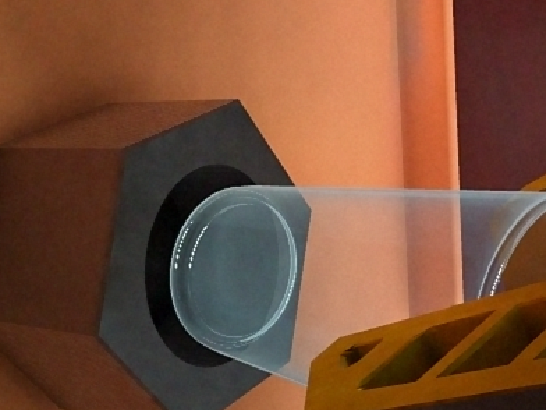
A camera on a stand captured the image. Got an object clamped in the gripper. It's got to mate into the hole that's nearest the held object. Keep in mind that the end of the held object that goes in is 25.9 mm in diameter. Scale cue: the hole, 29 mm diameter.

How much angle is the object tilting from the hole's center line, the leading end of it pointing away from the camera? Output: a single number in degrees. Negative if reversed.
9
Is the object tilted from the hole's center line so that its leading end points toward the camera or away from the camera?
Away
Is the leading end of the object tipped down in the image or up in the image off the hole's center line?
Up
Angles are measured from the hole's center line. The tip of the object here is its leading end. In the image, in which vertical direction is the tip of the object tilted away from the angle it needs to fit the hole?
Up
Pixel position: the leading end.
(236, 269)
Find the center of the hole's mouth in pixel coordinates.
(216, 266)
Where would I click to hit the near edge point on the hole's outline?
(145, 259)
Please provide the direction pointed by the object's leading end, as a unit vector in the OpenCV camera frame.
[-0.65, -0.12, 0.75]
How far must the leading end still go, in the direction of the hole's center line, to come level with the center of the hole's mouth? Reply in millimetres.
3.8 mm
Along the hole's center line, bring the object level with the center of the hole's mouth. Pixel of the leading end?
(215, 267)
